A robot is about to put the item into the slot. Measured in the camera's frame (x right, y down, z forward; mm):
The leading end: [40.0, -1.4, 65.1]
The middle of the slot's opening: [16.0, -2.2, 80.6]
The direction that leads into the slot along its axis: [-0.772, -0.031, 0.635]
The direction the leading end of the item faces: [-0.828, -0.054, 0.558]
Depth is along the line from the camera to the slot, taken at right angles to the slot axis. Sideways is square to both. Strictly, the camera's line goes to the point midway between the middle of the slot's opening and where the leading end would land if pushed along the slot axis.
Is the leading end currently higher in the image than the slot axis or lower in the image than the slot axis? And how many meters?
Higher, 0.0001 m

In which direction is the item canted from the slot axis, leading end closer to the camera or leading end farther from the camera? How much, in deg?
Closer, 5 deg

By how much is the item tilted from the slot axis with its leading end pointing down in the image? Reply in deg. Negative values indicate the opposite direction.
-1

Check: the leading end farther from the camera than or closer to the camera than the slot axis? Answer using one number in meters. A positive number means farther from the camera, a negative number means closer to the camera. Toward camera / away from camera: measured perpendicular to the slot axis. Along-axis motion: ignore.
0.0032
